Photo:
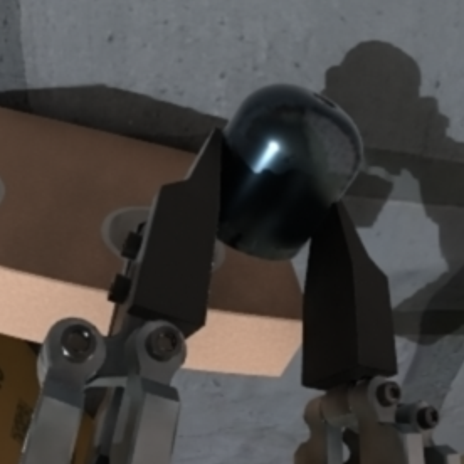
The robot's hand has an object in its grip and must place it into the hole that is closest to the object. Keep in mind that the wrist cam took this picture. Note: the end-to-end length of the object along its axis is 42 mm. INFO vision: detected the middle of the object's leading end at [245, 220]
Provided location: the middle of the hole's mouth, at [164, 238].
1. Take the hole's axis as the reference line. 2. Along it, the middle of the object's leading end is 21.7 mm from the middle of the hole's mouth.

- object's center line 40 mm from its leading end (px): [321, 105]
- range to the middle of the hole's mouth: 13.9 cm
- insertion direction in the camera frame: [-0.34, 0.84, 0.42]
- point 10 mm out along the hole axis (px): [171, 214]
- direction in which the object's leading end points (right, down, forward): [-0.50, 0.76, 0.43]
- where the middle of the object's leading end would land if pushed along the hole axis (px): [223, 274]
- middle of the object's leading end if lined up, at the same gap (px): [180, 183]

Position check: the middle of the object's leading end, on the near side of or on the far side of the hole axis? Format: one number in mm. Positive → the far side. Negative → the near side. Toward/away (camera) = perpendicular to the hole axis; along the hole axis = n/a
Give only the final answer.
-8.0

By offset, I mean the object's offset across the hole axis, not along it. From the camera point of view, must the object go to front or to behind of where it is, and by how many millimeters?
To behind, 8.0 mm

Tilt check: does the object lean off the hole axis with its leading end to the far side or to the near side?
far side

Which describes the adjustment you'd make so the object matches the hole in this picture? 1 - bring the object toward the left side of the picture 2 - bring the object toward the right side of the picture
1

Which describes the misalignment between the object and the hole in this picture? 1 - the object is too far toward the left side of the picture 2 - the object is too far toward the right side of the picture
2

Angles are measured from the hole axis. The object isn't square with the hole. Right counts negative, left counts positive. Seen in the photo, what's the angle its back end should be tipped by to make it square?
10°

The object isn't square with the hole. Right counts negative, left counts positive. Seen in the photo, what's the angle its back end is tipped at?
-10°
